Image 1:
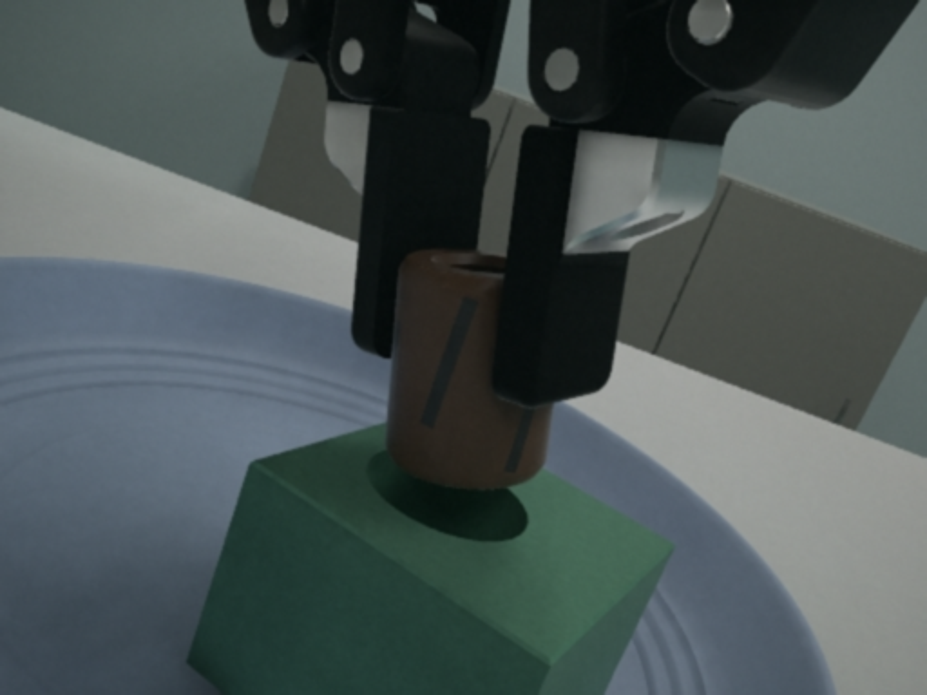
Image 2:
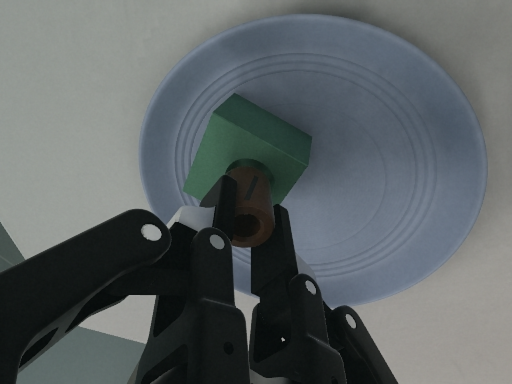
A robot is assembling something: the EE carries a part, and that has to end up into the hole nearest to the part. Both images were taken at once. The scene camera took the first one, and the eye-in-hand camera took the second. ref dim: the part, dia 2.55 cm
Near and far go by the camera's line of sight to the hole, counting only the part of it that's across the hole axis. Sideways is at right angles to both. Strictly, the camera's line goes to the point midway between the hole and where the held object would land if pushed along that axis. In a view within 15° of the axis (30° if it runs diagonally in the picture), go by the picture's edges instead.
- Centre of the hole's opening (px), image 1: (448, 491)
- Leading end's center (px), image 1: (464, 459)
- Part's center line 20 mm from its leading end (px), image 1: (477, 337)
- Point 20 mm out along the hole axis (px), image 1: (491, 382)
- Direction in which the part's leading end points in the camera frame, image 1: [-0.10, 0.96, 0.25]
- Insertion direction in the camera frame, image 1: [-0.34, 0.90, 0.28]
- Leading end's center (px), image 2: (245, 186)
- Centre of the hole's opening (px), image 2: (249, 181)
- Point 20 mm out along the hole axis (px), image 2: (239, 203)
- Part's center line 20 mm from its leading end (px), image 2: (245, 210)
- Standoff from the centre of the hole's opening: 7.0 mm
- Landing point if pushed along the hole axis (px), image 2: (248, 179)
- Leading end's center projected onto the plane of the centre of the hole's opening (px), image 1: (449, 496)
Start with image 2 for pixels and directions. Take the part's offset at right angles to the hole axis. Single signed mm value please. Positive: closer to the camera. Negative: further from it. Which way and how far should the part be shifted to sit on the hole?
-1.2
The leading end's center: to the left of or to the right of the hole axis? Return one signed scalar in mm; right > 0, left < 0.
-1.0
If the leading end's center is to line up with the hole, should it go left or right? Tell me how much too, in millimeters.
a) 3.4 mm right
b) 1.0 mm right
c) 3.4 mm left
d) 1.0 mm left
b
